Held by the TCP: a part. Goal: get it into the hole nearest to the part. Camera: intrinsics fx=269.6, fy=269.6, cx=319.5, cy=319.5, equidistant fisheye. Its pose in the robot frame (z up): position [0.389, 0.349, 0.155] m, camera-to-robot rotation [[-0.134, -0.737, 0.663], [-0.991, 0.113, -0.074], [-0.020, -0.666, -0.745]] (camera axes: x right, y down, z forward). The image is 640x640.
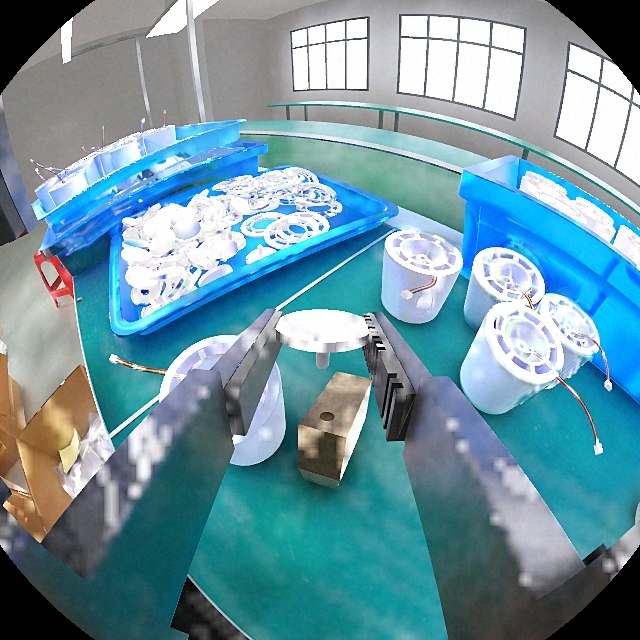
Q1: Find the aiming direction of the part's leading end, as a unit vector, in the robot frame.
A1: [-0.50, 0.11, -0.86]
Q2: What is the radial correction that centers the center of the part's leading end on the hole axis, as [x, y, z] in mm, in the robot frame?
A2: [-0.3, -3.1, -0.3]
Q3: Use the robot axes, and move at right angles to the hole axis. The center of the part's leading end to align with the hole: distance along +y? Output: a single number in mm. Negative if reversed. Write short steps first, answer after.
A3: Move right ≈ 3.1 mm, along [-0.21, -0.98, -0.04]
Move to the far side ≈ 0.4 mm, along [0.85, -0.16, -0.50]
y: 3.1 × -0.98 + 0.4 × -0.16 = -3.1 mm
Final answer: -3.1
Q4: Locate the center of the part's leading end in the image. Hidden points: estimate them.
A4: [322, 367]
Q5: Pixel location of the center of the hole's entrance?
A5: [327, 416]
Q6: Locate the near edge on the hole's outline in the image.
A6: [326, 421]
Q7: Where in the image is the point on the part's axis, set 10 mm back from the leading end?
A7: [323, 340]
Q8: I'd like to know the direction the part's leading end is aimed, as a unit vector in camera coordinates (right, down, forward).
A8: [-0.02, 0.95, 0.30]
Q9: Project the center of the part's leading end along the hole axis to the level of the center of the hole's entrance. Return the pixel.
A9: [319, 416]
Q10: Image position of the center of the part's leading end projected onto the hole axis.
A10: [331, 367]
